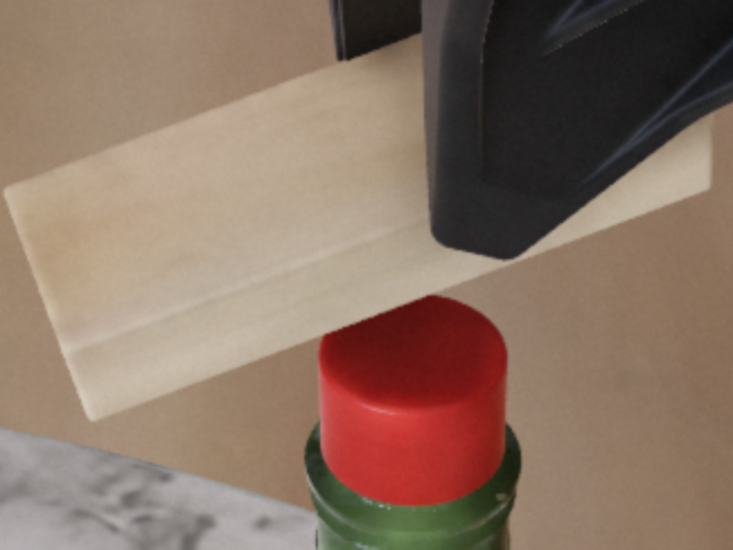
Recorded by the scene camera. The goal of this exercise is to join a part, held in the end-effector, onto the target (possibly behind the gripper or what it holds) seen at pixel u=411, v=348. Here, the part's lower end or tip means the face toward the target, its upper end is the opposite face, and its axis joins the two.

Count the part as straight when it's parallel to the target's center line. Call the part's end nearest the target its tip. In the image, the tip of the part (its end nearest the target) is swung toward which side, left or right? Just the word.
right
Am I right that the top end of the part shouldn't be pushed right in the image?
No
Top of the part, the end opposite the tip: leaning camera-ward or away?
Camera-ward
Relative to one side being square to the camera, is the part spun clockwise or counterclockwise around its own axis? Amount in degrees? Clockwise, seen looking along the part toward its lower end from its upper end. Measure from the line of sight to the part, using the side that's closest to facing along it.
counterclockwise, 13°
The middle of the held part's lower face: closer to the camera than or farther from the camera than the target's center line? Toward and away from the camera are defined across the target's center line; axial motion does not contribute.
closer
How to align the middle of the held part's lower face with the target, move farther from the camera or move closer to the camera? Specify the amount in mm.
farther, 1.4 mm
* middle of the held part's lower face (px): x=362, y=227
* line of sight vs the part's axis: 37°
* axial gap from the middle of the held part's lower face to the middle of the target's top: 19.6 mm
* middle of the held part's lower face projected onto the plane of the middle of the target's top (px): x=364, y=355
